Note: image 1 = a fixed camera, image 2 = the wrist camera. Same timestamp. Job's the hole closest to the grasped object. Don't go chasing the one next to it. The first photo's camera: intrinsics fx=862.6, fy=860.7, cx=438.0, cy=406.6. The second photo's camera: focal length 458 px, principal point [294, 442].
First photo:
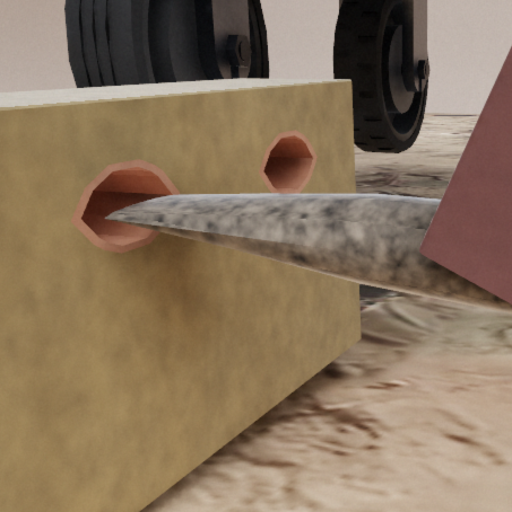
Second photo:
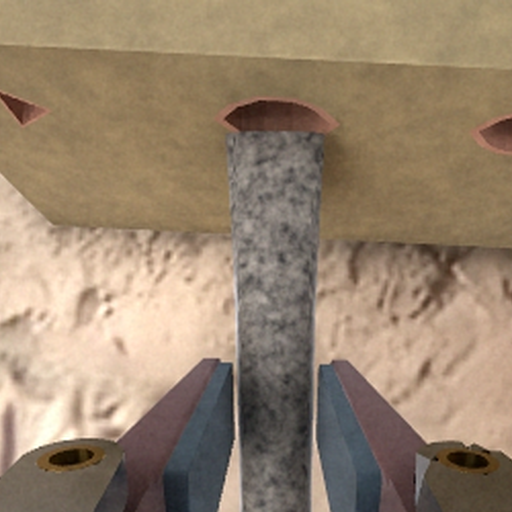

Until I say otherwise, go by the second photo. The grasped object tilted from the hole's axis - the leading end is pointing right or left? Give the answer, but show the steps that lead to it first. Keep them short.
Leading end at [275, 133]
50 mm back along its center line: [275, 342]
If it were straight, that would be at [263, 337]
The difference has a component of 12.1 px right
At about 4.16 px/mm, that's 12.1 / 4.16 = 2.9 mm
Its back end leans asin(2.9 / 50) = 3° that way, so its leading end points left
=> Left

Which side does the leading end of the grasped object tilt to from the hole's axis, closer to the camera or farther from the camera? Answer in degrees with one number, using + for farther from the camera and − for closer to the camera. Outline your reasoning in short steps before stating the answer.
If it were straight, the grasped object would be seen about 53° from end-on
It's seen about 58° from end-on
Its back end leans 58 - 53 = 5° farther from the camera, so its leading end points closer to the camera
=> -5
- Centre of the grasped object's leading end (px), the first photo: [144, 206]
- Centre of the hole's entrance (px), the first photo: [130, 205]
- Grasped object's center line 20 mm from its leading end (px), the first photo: [250, 221]
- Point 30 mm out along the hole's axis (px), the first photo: [284, 215]
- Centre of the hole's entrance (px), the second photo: [276, 121]
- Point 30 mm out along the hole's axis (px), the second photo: [269, 242]
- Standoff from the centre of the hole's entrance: 3.1 mm
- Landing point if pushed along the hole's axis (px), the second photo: [275, 121]
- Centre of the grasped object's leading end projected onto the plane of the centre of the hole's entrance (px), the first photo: [129, 205]

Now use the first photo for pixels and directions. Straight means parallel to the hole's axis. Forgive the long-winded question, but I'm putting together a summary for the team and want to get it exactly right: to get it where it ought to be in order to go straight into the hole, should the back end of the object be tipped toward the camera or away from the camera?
Toward

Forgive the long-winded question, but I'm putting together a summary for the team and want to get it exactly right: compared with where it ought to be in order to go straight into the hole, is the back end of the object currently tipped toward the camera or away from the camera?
Away
